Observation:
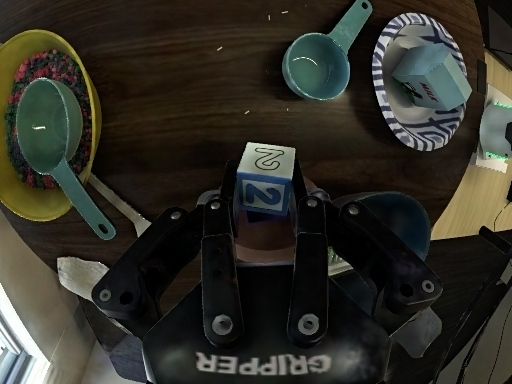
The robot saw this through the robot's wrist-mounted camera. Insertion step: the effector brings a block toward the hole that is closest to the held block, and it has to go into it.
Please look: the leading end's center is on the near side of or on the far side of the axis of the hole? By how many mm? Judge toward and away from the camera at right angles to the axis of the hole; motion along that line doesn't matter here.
5.6 mm to the near side
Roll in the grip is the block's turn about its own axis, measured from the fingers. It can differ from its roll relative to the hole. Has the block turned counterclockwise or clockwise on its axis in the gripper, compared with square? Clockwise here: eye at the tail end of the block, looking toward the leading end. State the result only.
Clockwise
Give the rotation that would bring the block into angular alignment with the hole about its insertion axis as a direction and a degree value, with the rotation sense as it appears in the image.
anticlockwise 19 deg
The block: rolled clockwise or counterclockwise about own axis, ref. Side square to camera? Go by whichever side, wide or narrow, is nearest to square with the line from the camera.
Clockwise
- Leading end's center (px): (265, 195)
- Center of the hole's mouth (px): (267, 202)
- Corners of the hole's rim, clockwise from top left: (242, 189), (284, 183), (296, 215), (248, 223)
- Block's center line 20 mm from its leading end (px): (267, 172)
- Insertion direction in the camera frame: [0.06, 0.73, 0.68]
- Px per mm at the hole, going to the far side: 1.0
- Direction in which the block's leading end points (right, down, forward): [-0.01, 0.71, 0.70]
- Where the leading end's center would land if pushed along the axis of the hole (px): (266, 208)
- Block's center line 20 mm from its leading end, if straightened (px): (264, 171)
